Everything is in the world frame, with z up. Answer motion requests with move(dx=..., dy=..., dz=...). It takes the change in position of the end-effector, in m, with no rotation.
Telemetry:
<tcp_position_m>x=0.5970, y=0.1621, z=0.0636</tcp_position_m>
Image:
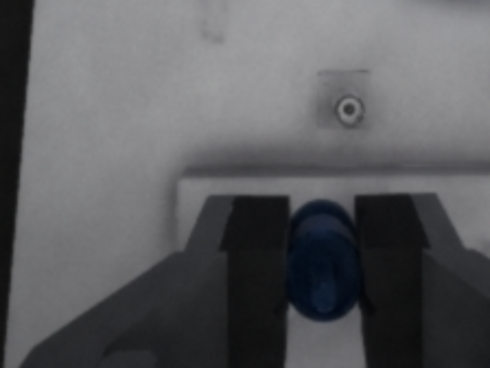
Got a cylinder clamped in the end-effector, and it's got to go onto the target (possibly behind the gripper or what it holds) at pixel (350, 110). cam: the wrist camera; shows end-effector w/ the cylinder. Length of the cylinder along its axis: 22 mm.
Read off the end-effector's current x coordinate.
0.5970
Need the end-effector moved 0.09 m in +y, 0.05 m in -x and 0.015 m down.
move(dx=-0.0500, dy=0.0900, dz=-0.0150)
